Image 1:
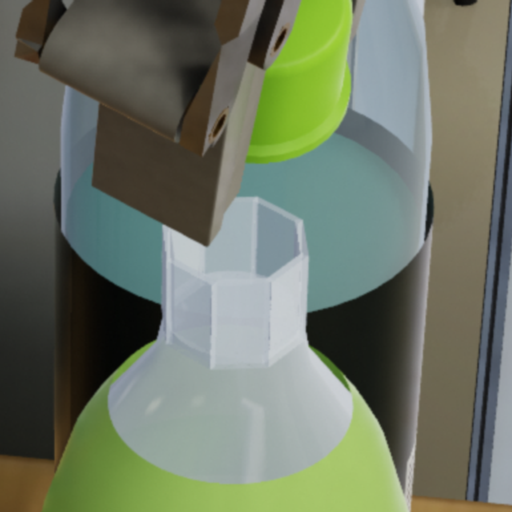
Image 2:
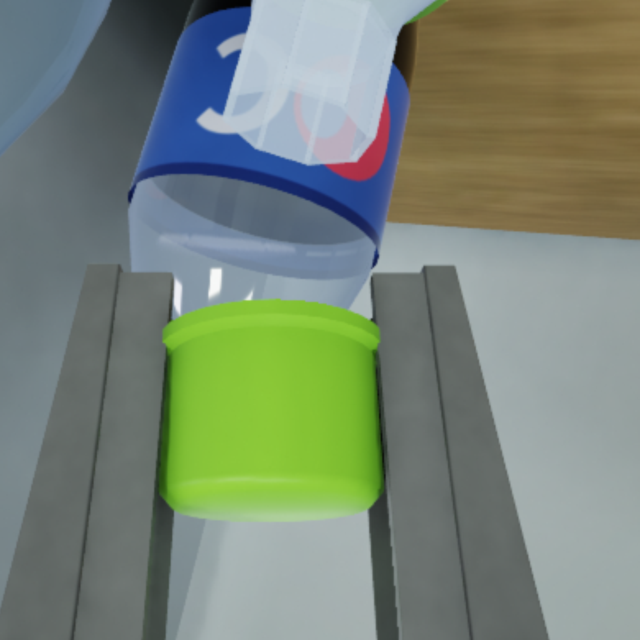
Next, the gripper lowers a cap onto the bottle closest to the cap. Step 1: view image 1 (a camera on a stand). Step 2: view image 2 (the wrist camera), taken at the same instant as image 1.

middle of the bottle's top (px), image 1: [235, 239]
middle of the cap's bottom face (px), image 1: [252, 85]
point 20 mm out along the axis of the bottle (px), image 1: [238, 149]
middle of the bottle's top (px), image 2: [296, 128]
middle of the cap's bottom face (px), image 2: [271, 345]
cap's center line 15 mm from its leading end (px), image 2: [271, 448]
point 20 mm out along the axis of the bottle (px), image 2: [269, 236]
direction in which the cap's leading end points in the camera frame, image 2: [-0.01, -0.89, 0.46]
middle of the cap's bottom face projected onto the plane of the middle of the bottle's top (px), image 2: [325, 120]
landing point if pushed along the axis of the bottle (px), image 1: [246, 262]
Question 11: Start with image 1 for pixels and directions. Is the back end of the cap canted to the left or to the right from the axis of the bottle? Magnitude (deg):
3° right
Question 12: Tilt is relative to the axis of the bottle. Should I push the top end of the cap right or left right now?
Left
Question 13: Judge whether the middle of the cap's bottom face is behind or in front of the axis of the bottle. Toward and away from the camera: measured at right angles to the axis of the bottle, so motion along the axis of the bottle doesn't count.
in front
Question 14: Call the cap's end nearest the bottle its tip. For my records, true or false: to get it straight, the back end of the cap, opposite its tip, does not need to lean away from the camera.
False
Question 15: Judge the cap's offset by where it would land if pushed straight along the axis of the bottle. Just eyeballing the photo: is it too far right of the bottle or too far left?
It's too far right.
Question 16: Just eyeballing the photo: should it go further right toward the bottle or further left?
It should go further left.
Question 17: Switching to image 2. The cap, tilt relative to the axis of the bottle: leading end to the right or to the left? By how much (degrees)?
13° left
